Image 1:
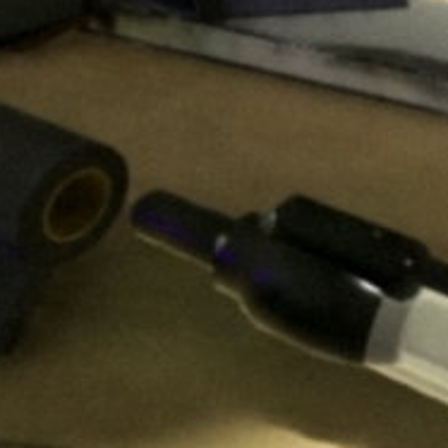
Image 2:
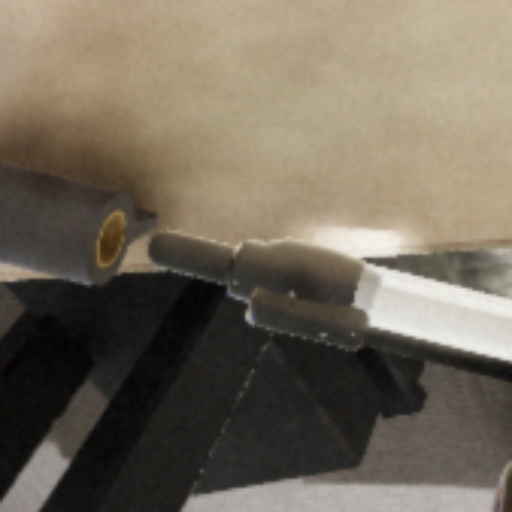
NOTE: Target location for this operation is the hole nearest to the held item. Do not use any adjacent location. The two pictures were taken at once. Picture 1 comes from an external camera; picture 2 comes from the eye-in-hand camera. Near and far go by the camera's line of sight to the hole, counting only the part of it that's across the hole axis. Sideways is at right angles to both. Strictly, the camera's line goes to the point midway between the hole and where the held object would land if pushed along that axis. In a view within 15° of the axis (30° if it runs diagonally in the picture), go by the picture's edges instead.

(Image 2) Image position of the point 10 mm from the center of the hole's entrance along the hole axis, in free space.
(172, 254)

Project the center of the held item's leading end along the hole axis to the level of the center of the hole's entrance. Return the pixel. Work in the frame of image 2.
(105, 234)

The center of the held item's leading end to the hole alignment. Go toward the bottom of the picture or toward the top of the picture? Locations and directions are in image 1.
Down

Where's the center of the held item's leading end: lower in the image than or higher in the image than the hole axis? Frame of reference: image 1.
Higher

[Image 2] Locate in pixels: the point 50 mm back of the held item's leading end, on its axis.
(466, 324)

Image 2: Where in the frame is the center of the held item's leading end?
(152, 245)

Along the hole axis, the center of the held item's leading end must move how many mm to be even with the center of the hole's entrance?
7.5 mm

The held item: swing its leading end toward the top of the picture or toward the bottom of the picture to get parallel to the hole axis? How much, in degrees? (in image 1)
Down, 0.4°

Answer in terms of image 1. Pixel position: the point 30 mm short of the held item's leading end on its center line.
(363, 304)

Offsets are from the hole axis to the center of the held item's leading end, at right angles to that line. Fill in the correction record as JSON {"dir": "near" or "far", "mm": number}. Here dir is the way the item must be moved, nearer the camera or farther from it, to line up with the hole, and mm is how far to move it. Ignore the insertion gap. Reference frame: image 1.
{"dir": "near", "mm": 0.8}

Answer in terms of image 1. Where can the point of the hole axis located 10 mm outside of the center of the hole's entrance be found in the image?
(143, 233)

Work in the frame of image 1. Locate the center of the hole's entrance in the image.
(78, 204)

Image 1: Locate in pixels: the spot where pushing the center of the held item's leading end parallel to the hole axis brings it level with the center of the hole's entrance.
(95, 187)

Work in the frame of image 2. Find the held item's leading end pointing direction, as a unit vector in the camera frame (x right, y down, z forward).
[-0.97, -0.24, 0.01]

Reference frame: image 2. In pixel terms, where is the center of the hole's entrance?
(111, 239)

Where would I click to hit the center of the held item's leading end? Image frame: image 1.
(143, 208)
